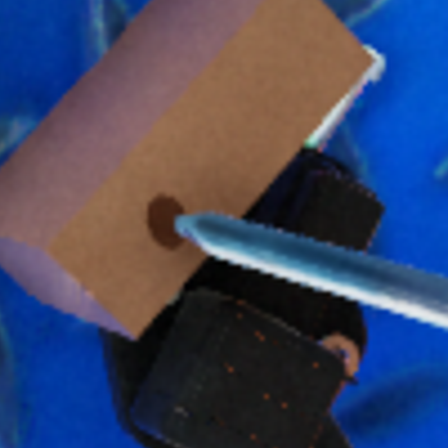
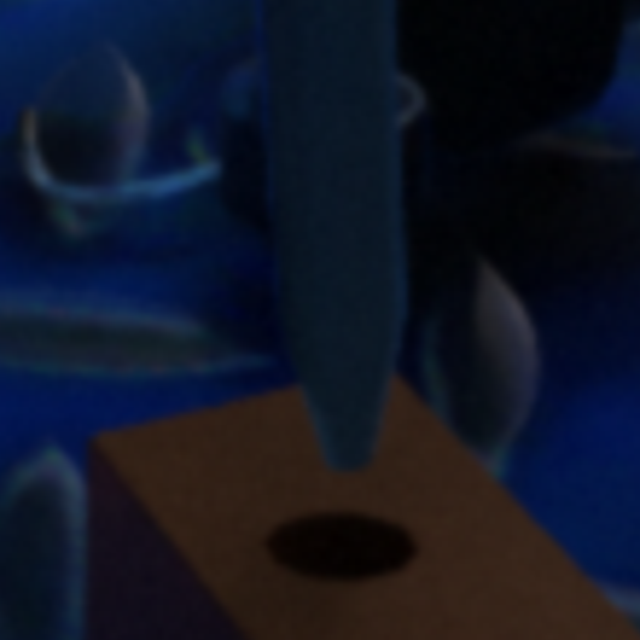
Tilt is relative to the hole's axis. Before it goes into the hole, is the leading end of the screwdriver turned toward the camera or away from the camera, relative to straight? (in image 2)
away

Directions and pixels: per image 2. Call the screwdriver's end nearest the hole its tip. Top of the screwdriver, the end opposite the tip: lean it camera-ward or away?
Away

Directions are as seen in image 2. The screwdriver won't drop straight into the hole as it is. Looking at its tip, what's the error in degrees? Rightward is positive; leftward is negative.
+5.8°

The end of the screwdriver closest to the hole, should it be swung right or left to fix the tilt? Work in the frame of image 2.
It should be swung left.

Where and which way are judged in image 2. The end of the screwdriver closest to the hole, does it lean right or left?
It leans right.
